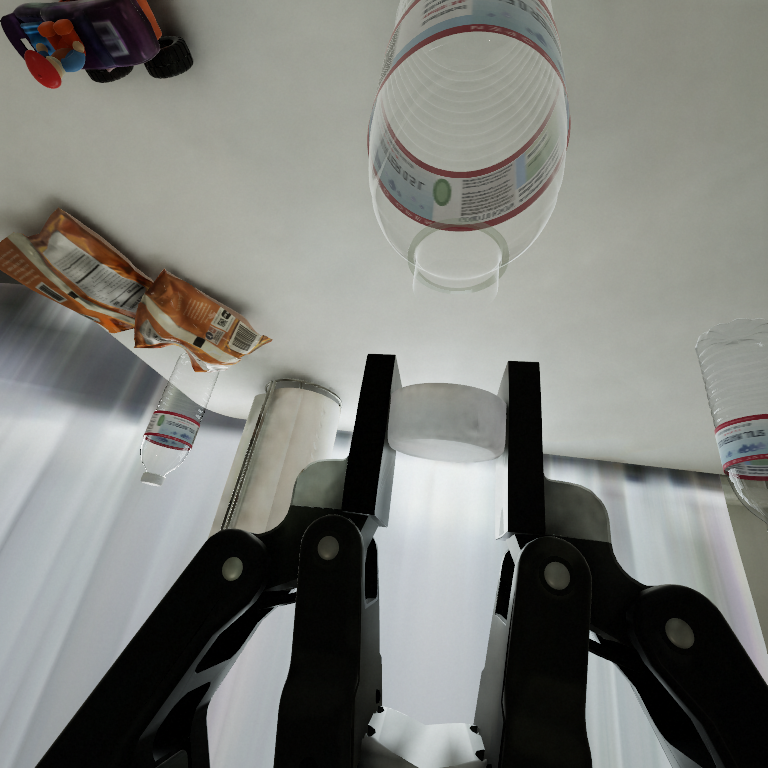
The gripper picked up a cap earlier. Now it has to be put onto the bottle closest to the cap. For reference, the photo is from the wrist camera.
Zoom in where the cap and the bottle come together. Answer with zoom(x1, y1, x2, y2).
zoom(250, 200, 590, 540)
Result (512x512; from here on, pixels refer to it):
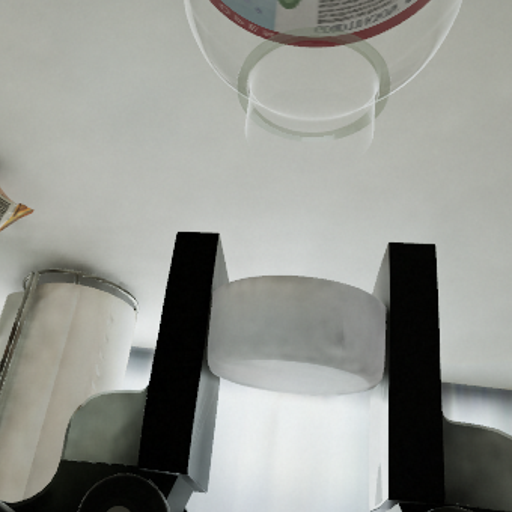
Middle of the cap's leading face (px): [296, 307]
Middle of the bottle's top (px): [307, 134]
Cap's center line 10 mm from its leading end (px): [291, 368]
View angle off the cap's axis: 70.9°
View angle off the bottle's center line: 49.1°
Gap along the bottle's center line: 31 mm
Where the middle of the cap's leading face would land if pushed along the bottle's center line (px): [309, 155]
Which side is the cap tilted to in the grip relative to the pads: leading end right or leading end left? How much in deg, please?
Right, 0.8°
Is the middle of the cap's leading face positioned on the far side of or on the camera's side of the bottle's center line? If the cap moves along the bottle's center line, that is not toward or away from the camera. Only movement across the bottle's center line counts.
Far side
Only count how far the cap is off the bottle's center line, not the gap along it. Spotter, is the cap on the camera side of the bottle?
No
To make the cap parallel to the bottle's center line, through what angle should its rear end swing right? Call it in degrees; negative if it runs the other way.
-0.7
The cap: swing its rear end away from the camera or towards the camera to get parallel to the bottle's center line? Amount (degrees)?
Towards, 5.5°
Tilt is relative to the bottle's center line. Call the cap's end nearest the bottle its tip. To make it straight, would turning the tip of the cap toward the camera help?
No
